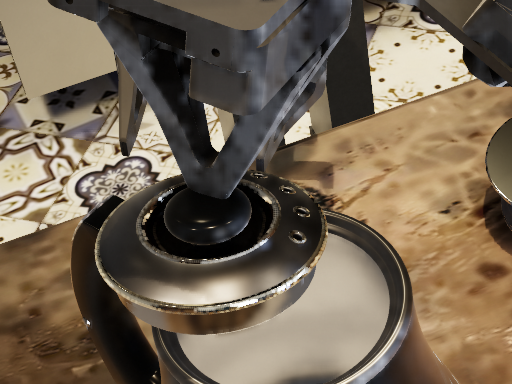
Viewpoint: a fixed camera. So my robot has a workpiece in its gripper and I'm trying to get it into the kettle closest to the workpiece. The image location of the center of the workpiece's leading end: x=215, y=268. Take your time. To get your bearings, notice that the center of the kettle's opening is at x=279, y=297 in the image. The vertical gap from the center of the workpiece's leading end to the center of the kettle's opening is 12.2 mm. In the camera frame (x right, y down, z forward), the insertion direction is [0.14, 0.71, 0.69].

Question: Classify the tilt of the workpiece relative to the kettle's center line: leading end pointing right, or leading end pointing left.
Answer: Left

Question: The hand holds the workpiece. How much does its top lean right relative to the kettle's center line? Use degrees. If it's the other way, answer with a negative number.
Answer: 4.4

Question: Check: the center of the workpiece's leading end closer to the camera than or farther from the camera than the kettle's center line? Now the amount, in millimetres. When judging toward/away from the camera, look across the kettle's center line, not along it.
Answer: 8.8 mm farther

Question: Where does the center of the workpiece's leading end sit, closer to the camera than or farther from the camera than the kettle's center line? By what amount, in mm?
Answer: 8.8 mm farther

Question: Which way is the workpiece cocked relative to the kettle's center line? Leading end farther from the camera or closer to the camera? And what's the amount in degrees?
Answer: 9.0 degrees closer

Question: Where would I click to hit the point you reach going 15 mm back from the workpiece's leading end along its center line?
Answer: x=210, y=234

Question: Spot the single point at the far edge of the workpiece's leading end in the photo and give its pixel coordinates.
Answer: x=203, y=211

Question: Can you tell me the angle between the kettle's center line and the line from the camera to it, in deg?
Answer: 41.2

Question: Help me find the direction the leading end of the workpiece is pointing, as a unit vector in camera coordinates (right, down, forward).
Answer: [0.09, 0.82, 0.57]
